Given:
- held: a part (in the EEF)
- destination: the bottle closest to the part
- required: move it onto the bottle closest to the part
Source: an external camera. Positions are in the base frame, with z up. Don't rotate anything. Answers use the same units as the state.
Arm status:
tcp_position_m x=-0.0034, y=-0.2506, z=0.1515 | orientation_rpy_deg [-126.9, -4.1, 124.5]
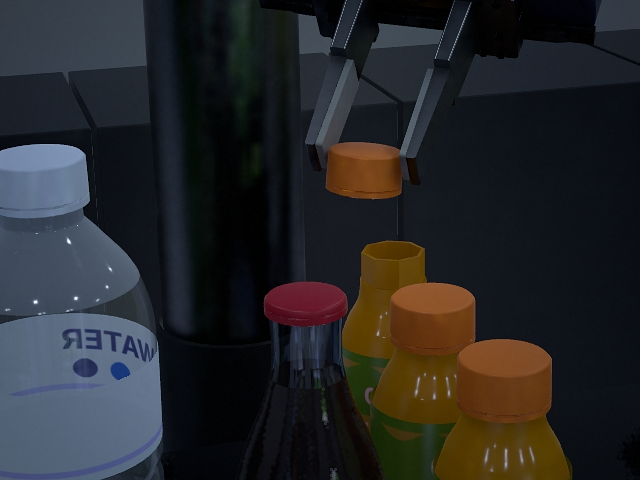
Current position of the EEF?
x=-0.0034, y=-0.2506, z=0.1515
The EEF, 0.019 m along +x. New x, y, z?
x=0.0156, y=-0.2506, z=0.1515
